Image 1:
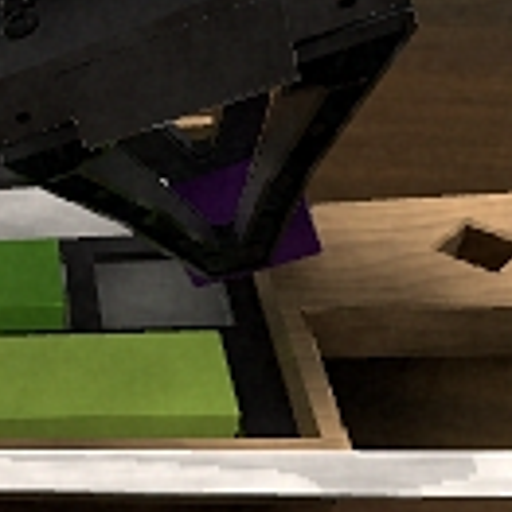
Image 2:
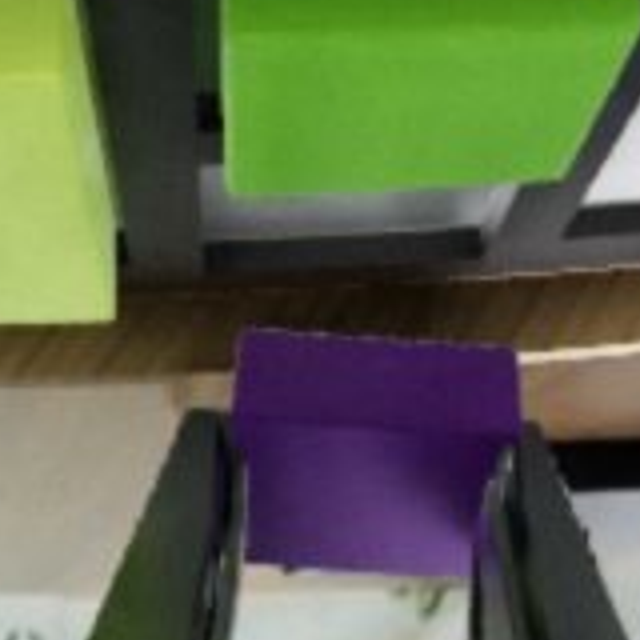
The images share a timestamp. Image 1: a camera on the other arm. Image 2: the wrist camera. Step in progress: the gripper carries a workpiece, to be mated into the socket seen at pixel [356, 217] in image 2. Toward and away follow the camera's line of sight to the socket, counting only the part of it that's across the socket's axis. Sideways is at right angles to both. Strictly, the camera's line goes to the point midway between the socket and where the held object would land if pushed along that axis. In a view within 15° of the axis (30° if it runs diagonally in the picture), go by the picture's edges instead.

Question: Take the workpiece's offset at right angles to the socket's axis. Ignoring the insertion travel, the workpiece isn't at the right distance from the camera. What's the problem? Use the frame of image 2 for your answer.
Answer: It's too far from the camera.
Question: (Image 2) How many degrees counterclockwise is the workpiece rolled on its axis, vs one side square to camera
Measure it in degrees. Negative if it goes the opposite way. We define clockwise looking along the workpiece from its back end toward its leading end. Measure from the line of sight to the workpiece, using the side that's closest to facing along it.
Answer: -5
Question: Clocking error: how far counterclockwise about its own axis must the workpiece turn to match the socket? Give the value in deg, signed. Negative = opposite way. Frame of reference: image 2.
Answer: +1
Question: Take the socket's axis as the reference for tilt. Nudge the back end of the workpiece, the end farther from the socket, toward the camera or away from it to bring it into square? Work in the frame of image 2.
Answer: Away from it
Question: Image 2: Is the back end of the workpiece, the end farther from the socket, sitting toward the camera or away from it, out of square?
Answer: Toward the camera
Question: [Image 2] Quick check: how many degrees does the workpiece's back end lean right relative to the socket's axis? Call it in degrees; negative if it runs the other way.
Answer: -5
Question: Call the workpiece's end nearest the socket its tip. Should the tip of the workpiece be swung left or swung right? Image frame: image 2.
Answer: It should be swung left.
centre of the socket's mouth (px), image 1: (160, 287)
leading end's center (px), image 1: (246, 230)
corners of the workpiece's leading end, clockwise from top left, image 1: (179, 210), (299, 171), (324, 254), (194, 290)
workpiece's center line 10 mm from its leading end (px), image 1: (235, 204)
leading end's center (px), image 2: (367, 417)
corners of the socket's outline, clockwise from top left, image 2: (197, 165), (538, 148), (484, 258), (202, 273)
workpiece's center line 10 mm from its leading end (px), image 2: (364, 497)
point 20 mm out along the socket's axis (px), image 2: (373, 420)
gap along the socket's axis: 15.8 mm
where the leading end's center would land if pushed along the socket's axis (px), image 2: (355, 274)
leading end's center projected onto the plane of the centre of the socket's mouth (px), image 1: (236, 280)
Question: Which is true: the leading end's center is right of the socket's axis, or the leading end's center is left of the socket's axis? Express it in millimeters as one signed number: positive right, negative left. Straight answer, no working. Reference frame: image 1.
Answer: +16.8
